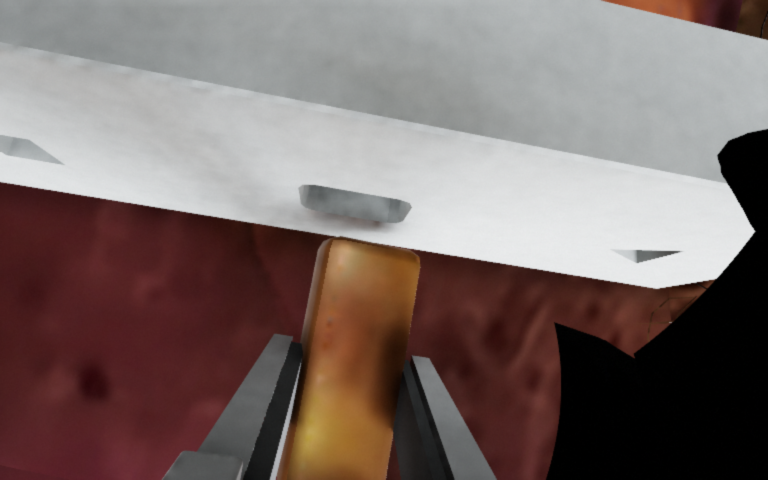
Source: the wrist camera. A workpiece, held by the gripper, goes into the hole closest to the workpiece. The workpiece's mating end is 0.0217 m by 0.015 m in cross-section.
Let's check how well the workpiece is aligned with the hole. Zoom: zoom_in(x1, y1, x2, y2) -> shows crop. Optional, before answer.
zoom_in(120, 50, 550, 480)
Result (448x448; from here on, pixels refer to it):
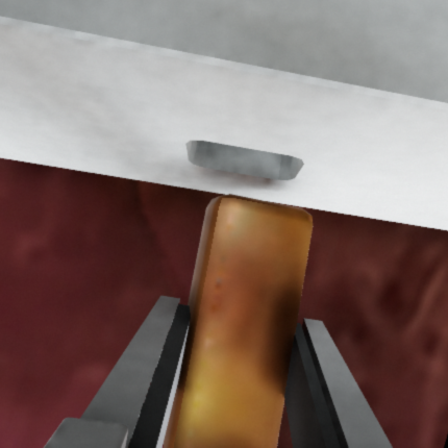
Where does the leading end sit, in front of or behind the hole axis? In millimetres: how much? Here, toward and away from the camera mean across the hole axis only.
behind, 6.0 mm
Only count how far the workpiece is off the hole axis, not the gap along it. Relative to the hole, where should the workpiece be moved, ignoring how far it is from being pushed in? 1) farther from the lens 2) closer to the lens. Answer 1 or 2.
2
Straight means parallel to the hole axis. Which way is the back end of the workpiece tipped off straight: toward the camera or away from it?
The back end is tipped away from the camera.
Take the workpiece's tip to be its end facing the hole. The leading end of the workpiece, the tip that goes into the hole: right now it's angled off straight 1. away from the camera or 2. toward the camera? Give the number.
2
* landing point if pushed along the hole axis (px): (265, 174)
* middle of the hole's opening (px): (244, 162)
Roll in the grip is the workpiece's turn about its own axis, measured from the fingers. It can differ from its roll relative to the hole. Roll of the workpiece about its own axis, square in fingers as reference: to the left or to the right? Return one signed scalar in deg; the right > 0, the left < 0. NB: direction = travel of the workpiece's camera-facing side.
10
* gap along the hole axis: 6.5 mm
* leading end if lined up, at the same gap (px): (239, 192)
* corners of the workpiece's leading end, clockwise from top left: (209, 195), (221, 190), (316, 210), (294, 212)
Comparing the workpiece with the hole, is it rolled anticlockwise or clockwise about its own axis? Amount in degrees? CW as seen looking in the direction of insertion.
clockwise, 11 degrees
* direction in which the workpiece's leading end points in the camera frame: [0.17, -0.98, 0.12]
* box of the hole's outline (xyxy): [184, 137, 307, 182]
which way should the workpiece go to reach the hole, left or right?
left
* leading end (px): (261, 202)
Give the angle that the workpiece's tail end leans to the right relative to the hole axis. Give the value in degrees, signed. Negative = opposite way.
-2
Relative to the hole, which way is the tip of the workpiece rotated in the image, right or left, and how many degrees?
Right, 2 degrees
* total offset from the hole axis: 7.7 mm
